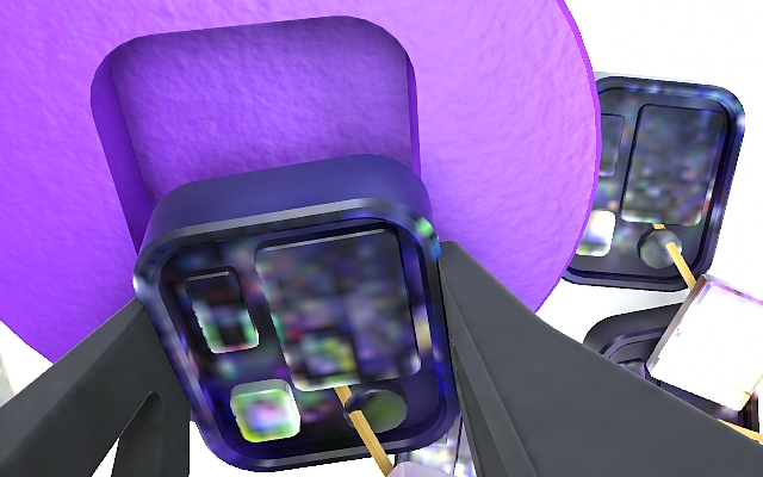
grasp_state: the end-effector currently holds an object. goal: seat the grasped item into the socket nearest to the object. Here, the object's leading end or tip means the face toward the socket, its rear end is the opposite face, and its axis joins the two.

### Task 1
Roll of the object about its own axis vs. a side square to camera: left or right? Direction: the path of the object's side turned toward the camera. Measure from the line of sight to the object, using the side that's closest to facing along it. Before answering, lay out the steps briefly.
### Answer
Across its leading end, its midline runs from (185, 319) to (440, 278)
Square to the camera, that would run from (180, 298) to (440, 300)
So it's rolled about 12° left
Answer: left
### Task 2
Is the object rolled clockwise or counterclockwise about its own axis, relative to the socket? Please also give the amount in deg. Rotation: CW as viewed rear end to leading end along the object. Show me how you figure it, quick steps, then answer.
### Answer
Across its leading end, its midline runs from (185, 319) to (440, 278)
Matched to the socket, that would run from (183, 311) to (441, 286)
So it's rolled about 4° counterclockwise
Answer: counterclockwise, 4°
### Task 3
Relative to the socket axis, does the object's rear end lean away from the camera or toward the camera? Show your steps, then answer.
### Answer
Leading end at (312, 299)
20 mm back along its center line: (310, 397)
If it were straight, that would be at (313, 393)
The difference has a component of 4.3 px away from the camera
At about 5.43 px/mm, that's 4.3 / 5.43 = 0.8 mm
Its rear end leans asin(0.8 / 20) = 2° that way, so its leading end points toward the camera
Answer: away
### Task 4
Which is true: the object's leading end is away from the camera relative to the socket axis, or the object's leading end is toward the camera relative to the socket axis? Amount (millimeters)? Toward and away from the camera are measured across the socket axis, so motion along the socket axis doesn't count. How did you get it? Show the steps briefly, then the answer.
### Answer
Leading end at (312, 299), socket at (274, 202)
Gap along the axis ≈ 2.1 mm
Pushed straight in, it lands at (312, 290)
Its miss has a component of 87.4 px away from the camera
Scale that way ≈ 5.49 px/mm
Offset = 87.4 / 5.49 = 15.9 mm
Answer: away, 15.9 mm
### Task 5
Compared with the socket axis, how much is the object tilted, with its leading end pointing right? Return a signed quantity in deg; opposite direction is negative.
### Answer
1
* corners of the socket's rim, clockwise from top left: (69, 42), (412, 7), (428, 322), (168, 352)
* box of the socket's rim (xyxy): [69, 7, 428, 352]
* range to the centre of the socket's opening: 10.8 cm
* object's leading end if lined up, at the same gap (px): (273, 210)
